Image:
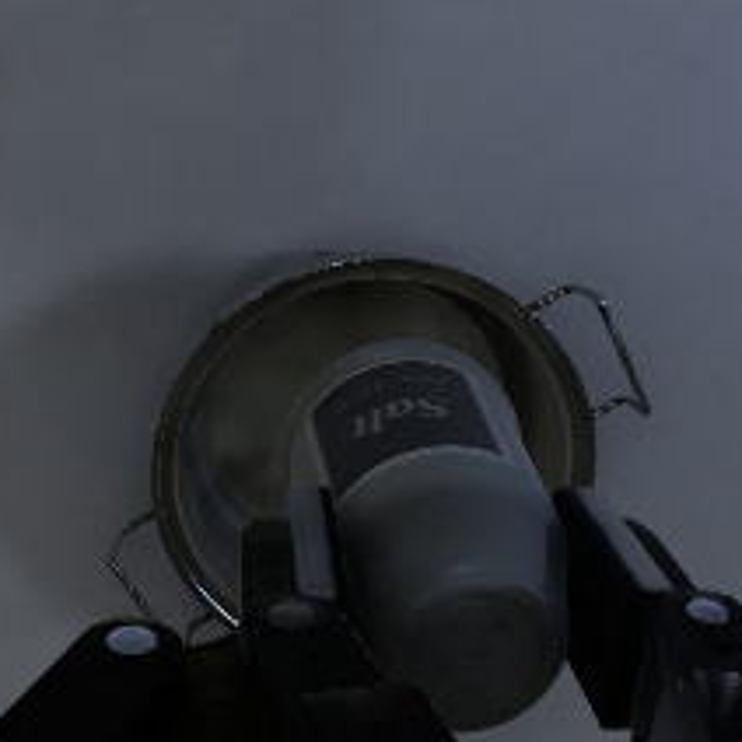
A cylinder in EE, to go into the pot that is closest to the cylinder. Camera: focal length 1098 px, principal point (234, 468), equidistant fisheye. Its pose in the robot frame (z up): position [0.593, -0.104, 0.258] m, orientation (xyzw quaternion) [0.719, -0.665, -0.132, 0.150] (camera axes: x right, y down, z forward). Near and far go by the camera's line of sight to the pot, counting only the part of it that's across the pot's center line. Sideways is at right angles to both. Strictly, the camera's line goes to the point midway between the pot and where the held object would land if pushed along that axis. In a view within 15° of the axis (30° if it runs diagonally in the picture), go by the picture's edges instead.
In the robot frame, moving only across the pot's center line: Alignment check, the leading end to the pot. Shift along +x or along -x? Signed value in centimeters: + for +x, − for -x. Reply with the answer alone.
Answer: -1.81
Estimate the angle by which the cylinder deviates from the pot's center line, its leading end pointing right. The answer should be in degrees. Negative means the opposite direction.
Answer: 0
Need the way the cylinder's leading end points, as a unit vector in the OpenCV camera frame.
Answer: [0.00, -0.39, 0.92]
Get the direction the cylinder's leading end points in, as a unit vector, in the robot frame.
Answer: [0.00, -0.01, -1.00]
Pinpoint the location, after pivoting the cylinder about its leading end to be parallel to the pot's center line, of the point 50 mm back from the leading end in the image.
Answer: (448, 580)
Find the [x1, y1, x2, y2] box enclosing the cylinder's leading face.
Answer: [280, 337, 515, 559]
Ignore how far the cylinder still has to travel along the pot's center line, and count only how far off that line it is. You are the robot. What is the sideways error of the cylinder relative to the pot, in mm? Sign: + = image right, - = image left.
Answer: +6.0 mm
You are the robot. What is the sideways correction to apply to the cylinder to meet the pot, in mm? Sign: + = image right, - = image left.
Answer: -6.0 mm
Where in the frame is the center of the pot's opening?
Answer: (379, 482)
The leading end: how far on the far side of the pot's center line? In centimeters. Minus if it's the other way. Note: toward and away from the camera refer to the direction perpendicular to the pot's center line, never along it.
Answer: -1.72
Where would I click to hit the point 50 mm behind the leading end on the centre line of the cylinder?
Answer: (446, 581)
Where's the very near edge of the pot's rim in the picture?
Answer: (306, 283)
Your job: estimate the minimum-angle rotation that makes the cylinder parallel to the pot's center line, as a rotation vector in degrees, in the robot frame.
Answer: [0, 0, 0]
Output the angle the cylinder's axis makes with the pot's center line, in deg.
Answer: 0°
